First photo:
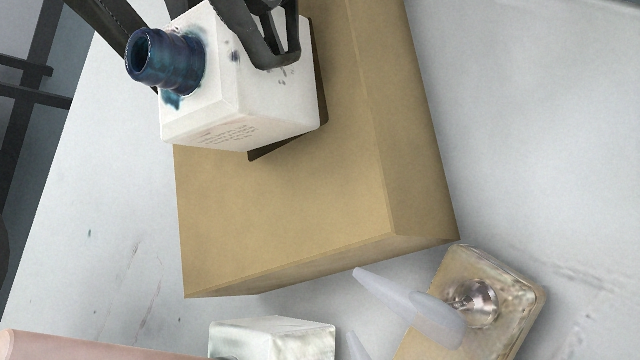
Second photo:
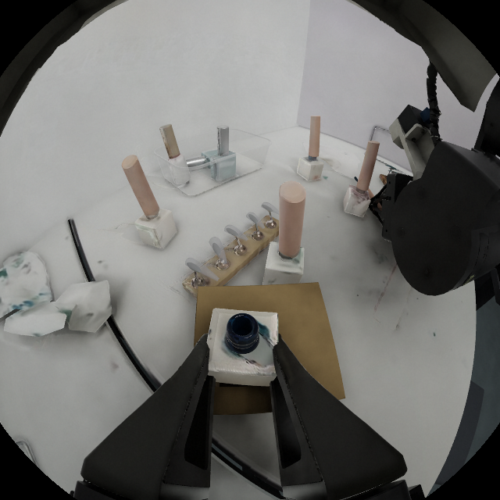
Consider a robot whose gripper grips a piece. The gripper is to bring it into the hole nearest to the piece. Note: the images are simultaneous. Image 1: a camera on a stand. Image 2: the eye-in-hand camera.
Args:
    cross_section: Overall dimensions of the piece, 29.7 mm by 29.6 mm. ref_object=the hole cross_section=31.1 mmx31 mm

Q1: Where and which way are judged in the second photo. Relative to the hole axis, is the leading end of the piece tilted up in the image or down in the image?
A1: down

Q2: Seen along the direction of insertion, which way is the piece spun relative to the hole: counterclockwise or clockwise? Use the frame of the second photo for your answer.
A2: It's spun clockwise.

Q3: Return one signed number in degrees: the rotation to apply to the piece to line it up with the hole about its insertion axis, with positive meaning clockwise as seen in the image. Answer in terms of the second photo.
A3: -8

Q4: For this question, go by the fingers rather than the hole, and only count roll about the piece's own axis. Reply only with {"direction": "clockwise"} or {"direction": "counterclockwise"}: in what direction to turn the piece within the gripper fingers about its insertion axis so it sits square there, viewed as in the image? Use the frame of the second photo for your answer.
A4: {"direction": "counterclockwise"}

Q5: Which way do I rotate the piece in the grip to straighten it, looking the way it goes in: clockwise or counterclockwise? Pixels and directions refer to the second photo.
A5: counterclockwise
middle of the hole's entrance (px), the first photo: (278, 91)
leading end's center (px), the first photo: (275, 88)
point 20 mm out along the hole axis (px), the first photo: (219, 72)
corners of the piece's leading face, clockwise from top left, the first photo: (234, 55), (310, 17), (322, 128), (243, 153)
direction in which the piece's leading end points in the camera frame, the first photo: [0.64, 0.05, 0.77]
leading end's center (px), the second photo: (243, 358)
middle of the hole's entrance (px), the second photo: (244, 358)
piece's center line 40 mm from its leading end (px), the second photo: (242, 326)
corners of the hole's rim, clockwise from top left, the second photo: (214, 332), (270, 330), (275, 384), (215, 386)
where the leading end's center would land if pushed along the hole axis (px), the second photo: (243, 359)
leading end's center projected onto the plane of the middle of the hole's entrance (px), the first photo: (279, 90)
